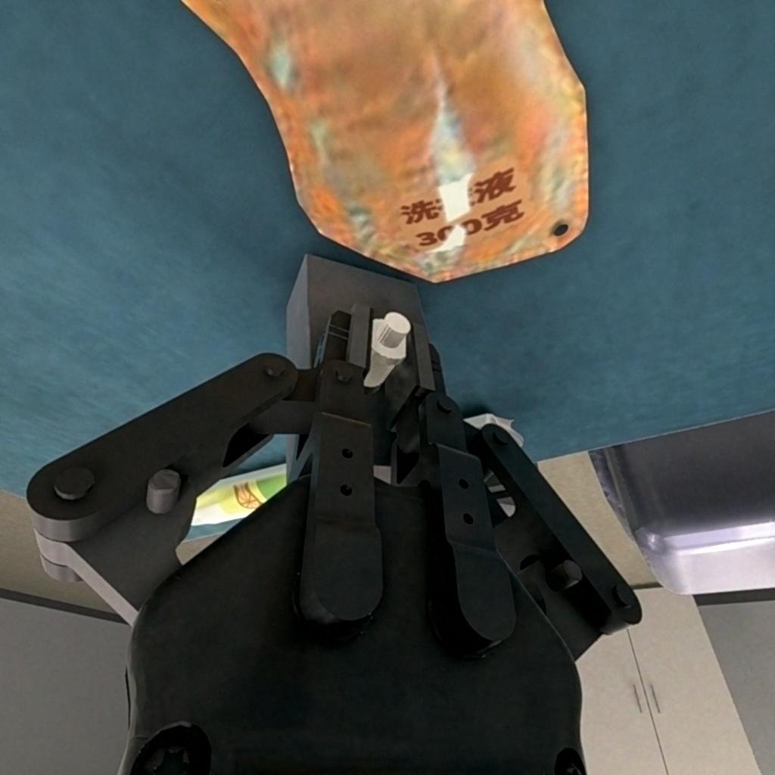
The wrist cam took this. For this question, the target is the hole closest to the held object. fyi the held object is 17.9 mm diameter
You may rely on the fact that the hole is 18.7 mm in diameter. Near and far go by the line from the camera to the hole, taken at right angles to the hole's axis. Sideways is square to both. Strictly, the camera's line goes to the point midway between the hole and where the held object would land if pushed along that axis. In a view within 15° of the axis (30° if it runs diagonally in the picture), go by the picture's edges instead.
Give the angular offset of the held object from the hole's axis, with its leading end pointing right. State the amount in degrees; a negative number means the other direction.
-0.2
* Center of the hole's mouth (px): (358, 374)
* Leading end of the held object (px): (365, 371)
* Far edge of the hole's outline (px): (368, 360)
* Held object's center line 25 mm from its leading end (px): (394, 328)
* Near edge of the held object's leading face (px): (358, 383)
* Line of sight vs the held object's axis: 44.3°
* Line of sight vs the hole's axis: 43.9°
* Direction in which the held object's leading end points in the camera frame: [-0.42, 0.56, 0.72]
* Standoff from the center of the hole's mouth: 3.2 mm
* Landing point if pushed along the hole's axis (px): (362, 376)
